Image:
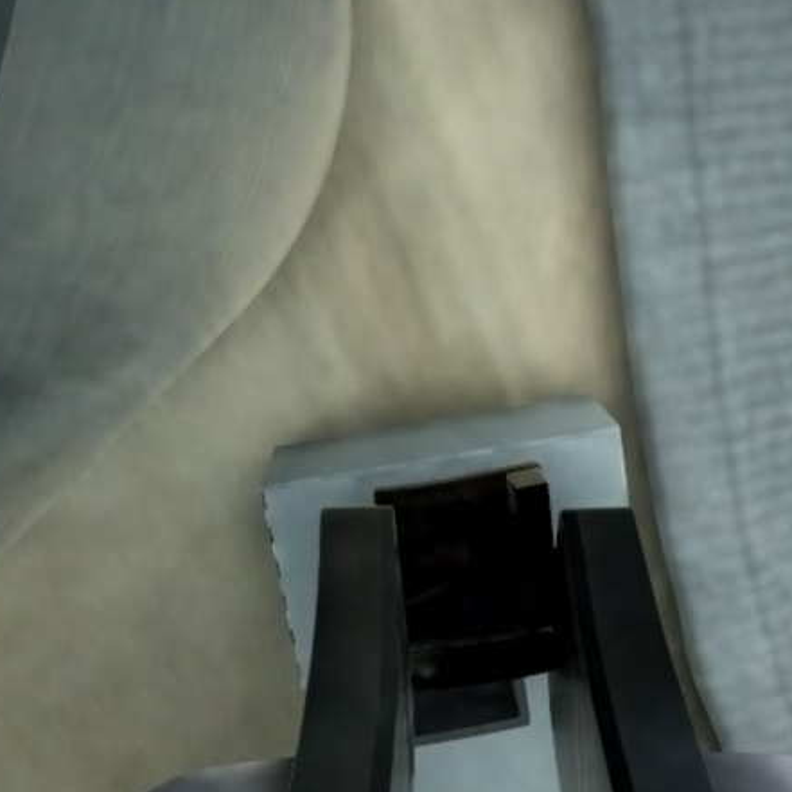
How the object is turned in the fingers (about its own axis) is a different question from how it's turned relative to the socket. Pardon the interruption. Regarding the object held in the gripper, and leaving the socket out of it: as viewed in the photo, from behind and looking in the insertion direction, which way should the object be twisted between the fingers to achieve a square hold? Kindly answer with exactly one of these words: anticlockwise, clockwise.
clockwise
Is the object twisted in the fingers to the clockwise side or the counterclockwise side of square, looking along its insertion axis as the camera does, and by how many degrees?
the counterclockwise side, 6 degrees
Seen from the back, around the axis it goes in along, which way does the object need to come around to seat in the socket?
Counterclockwise
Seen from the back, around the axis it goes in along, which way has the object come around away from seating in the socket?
Clockwise
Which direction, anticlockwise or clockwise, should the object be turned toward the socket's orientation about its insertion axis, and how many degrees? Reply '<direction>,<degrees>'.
anticlockwise,2
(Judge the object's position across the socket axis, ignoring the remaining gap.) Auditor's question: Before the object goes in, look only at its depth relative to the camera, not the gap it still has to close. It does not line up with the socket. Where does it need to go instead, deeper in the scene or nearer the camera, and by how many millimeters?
Deeper in the scene, 15 mm
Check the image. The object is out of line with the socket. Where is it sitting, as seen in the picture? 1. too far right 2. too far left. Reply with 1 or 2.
1
